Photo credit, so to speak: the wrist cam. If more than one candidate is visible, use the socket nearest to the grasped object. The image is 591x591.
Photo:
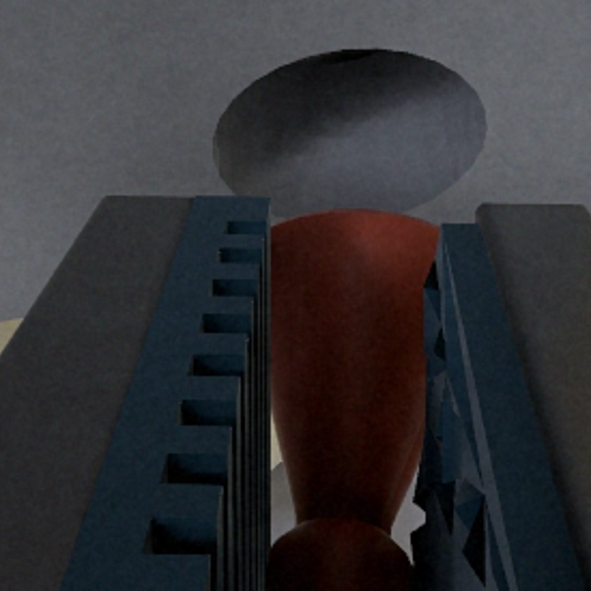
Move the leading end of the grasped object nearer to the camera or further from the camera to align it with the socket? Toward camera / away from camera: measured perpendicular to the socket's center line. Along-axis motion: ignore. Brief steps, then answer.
Leading end at (366, 276), socket at (349, 143)
Gap along the axis ≈ 9.8 mm
Pushed straight in, it lands at (350, 157)
Its miss has a component of 14.3 px further from the camera
Scale that way ≈ 9.07 px/mm
Offset = 14.3 / 9.07 = 1.6 mm
Answer: Nearer
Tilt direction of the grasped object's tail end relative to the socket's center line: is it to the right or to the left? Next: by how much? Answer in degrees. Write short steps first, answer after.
Leading end at (366, 276)
10 mm back along its center line: (353, 417)
If it were straight, that would be at (384, 414)
The difference has a component of 31.8 px to the left
At about 16.55 px/mm, that's 31.8 / 16.55 = 1.9 mm
Its tail end leans asin(1.9 / 10) = 11° that way, so its leading end points to the right
Answer: 11 degrees left
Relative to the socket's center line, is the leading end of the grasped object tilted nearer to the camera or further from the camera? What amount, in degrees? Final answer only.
2 degrees nearer
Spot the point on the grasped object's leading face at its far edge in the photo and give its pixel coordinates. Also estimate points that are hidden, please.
(375, 339)
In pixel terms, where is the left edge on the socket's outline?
(213, 161)
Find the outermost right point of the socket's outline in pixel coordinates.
(487, 124)
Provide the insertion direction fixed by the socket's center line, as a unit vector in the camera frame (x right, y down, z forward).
[-0.08, -0.80, 0.59]
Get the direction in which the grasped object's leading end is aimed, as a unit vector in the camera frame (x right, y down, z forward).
[0.11, -0.83, 0.55]
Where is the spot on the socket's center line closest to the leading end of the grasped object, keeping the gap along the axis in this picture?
(365, 262)
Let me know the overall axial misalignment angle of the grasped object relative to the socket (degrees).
11
